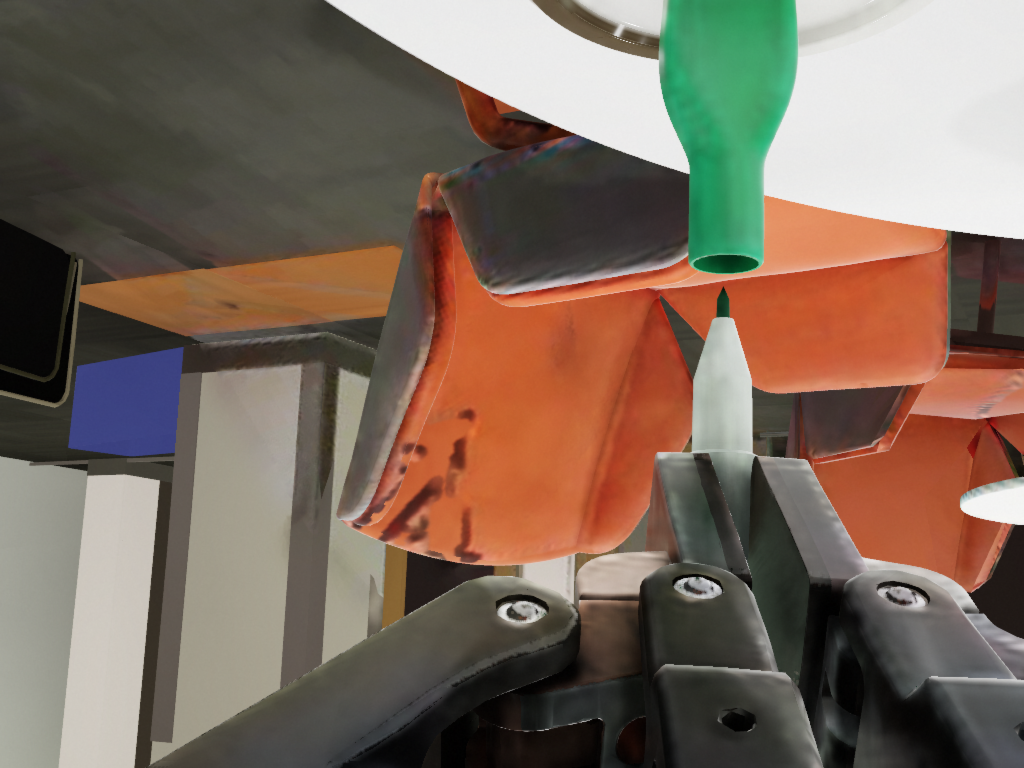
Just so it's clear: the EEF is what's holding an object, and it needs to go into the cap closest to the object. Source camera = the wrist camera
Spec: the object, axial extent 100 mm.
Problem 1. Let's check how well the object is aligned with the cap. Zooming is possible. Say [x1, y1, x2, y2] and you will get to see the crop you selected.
[600, 190, 890, 480]
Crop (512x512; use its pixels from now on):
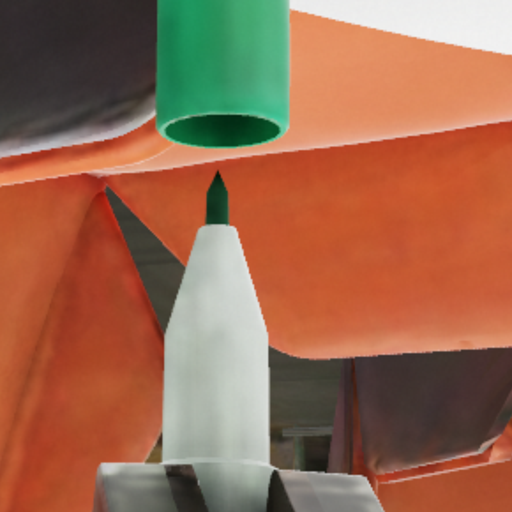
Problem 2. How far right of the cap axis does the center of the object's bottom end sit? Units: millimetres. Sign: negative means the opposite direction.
-0.3
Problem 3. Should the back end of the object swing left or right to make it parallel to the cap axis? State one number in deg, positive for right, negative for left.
-0.1
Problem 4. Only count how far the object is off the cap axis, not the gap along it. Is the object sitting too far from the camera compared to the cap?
Yes
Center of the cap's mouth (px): (222, 131)
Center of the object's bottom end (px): (217, 169)
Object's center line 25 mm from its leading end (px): (215, 470)
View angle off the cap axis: 73.2°
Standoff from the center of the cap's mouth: 2.7 mm
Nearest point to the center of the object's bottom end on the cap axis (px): (222, 163)
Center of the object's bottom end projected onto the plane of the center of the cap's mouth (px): (217, 137)
